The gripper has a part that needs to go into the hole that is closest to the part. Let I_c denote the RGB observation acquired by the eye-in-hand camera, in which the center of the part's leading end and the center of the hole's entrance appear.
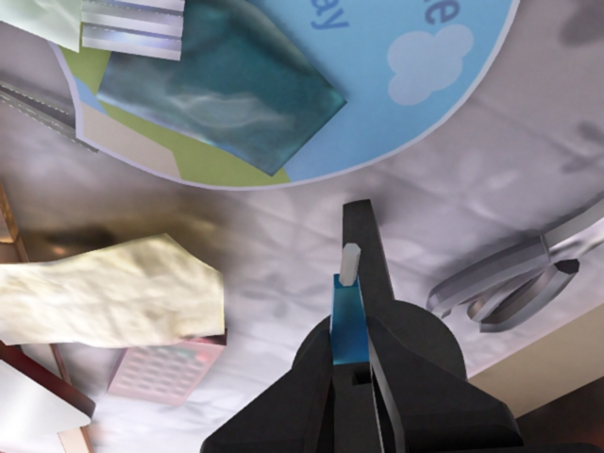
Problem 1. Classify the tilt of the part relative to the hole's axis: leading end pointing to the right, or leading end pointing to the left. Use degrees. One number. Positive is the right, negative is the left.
-11
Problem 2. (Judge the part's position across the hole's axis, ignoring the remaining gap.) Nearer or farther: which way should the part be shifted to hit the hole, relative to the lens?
Farther
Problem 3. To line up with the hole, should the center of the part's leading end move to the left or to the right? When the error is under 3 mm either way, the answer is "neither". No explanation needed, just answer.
Right
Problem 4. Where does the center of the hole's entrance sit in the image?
(373, 372)
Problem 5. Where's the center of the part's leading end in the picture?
(350, 357)
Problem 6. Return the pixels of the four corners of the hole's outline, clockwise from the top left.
(350, 367), (395, 360), (397, 379), (352, 385)
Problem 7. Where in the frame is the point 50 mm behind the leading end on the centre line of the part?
(346, 255)
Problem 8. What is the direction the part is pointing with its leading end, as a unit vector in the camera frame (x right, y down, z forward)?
[0.08, 0.66, 0.74]
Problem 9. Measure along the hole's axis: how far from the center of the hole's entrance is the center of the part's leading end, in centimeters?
2.7 cm
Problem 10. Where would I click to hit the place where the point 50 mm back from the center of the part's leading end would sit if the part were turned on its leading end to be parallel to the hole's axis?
(307, 260)
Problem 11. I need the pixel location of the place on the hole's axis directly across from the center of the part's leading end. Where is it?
(357, 332)
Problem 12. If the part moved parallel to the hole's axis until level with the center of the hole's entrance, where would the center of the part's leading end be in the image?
(367, 395)
